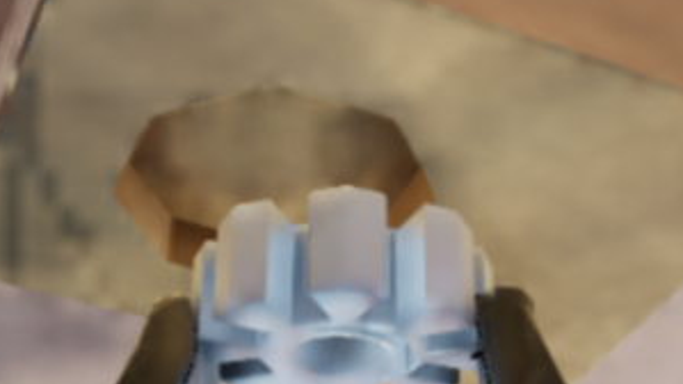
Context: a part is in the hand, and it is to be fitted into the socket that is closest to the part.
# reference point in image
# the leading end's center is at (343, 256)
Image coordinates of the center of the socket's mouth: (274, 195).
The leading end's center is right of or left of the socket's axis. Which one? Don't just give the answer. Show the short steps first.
Leading end at (343, 256), socket at (274, 195)
Gap along the axis ≈ 10.4 mm
Pushed straight in, it lands at (342, 184)
Its miss has a component of 68.1 px right
Scale that way ≈ 8.58 px/mm
Offset = 68.1 / 8.58 = 7.9 mm
Final answer: right
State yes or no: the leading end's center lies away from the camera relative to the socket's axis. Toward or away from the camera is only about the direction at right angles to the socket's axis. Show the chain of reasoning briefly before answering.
Leading end at (343, 256), socket at (274, 195)
Gap along the axis ≈ 10.4 mm
Pushed straight in, it lands at (342, 184)
Its miss has a component of 11.5 px toward the camera
Scale that way ≈ 5.45 px/mm
Offset = 11.5 / 5.45 = 2.1 mm
Final answer: no
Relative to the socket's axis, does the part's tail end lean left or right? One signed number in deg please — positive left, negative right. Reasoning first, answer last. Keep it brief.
Leading end at (343, 256)
10 mm back along its center line: (341, 340)
If it were straight, that would be at (343, 332)
The difference has a component of 1.4 px left
At about 9.37 px/mm, that's 1.4 / 9.37 = 0.1 mm
Its tail end leans asin(0.1 / 10) = 1° that way, so its leading end points right
Final answer: 1
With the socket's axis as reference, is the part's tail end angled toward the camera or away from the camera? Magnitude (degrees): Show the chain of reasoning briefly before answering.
Leading end at (343, 256)
10 mm back along its center line: (341, 340)
If it were straight, that would be at (343, 332)
The difference has a component of 8.8 px away from the camera
At about 5.21 px/mm, that's 8.8 / 5.21 = 1.7 mm
Its tail end leans asin(1.7 / 10) = 10° that way, so its leading end points toward the camera
Final answer: 10° away
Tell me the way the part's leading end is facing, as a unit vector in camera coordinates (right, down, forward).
[0.02, -0.85, 0.52]
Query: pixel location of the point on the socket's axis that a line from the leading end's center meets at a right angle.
(271, 267)
